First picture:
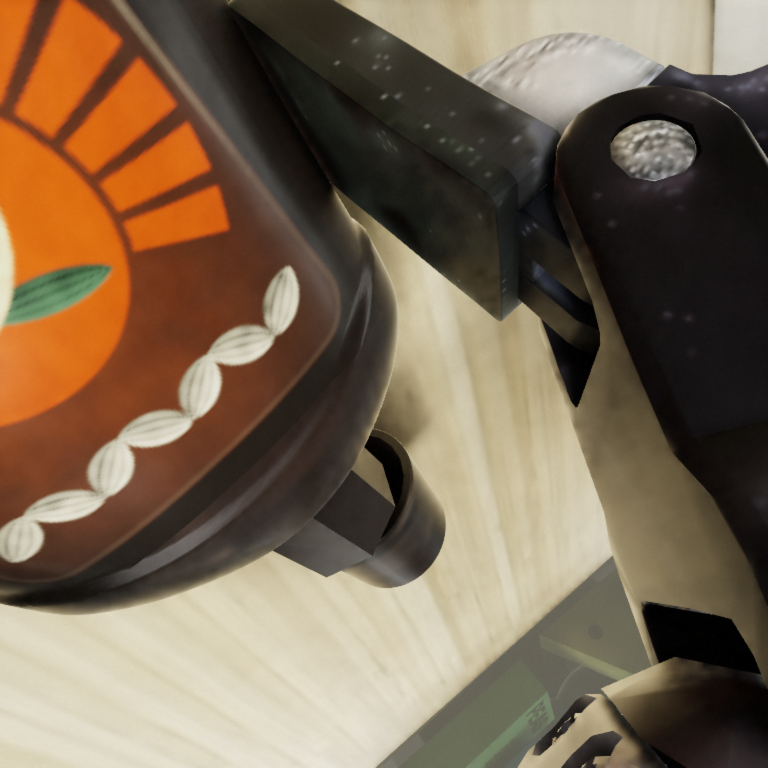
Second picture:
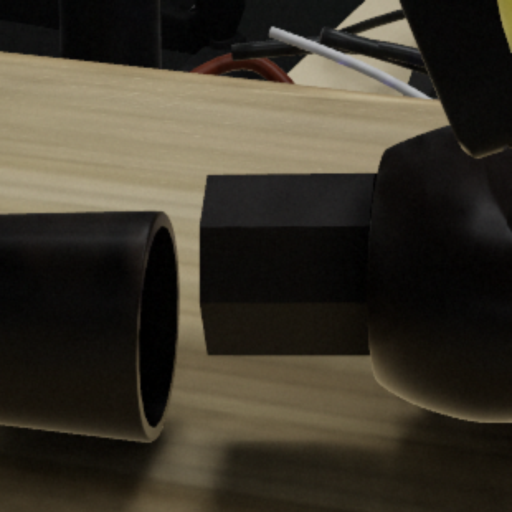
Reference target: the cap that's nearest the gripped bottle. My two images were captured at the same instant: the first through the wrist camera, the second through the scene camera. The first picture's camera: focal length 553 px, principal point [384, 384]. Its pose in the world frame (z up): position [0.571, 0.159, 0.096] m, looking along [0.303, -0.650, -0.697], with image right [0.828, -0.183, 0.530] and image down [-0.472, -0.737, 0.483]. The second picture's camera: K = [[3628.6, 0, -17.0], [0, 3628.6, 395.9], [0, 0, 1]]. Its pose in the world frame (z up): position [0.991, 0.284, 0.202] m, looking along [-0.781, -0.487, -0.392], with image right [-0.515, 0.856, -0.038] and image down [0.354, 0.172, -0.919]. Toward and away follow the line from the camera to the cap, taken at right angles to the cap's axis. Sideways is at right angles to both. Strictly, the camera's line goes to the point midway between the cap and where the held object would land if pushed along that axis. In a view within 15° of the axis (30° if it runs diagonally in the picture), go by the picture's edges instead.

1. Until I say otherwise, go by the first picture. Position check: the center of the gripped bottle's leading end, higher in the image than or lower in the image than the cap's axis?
Lower

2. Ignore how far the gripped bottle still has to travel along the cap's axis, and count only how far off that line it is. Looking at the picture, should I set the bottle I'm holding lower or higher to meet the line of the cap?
higher

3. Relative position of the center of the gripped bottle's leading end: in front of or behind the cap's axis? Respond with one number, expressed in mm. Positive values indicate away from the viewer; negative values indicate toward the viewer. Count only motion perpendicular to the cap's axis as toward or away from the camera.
-7.3

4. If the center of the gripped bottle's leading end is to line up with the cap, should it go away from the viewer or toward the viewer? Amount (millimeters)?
Away, 7.3 mm

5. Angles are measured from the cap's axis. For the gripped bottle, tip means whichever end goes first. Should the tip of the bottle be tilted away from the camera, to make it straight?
No

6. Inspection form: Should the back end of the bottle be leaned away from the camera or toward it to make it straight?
The back end should be leaned 2° away from the camera.

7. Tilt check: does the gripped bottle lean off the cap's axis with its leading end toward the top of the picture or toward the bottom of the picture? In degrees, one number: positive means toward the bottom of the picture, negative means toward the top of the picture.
-3

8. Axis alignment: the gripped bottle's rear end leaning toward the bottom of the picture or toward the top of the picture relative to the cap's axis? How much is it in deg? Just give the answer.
Down, 3°
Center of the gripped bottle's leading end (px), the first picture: [336, 510]
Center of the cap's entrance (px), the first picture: [346, 488]
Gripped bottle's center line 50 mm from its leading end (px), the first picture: [153, 383]
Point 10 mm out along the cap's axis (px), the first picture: [323, 468]
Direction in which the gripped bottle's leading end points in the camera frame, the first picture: [0.43, 0.51, 0.74]
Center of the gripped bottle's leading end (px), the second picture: [212, 265]
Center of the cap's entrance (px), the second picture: [158, 327]
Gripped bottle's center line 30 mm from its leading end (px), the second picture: [435, 264]
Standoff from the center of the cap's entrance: 7.0 mm
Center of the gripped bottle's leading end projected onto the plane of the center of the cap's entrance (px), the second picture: [162, 262]
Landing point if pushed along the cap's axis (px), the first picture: [352, 523]

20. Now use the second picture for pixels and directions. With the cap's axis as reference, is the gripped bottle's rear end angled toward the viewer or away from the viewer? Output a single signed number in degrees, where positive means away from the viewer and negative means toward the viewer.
1

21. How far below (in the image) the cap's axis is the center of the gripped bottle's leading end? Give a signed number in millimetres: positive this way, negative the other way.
-8.7
